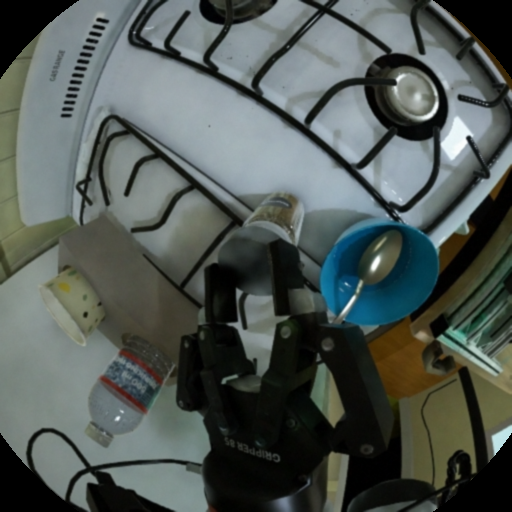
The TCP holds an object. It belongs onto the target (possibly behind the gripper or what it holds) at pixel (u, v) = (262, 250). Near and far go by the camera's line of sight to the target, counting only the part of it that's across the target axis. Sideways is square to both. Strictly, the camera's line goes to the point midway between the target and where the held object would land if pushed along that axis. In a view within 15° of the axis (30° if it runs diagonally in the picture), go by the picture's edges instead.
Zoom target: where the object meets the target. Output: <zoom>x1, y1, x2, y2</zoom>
<zoom>200, 190, 310, 300</zoom>
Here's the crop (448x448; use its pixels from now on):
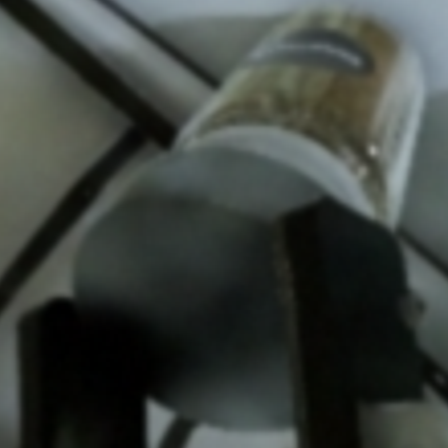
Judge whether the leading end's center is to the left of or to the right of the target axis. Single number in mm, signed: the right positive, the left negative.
-0.4
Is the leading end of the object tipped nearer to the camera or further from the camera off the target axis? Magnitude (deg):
Nearer, 9 deg
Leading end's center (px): [239, 270]
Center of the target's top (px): [256, 244]
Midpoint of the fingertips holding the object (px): [194, 259]
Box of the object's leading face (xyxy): [108, 144, 382, 376]
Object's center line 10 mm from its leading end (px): [218, 311]
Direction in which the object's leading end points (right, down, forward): [0.32, -0.60, 0.73]
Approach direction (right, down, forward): [0.27, -0.48, 0.83]
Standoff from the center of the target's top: 9.1 mm
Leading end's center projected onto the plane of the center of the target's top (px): [253, 243]
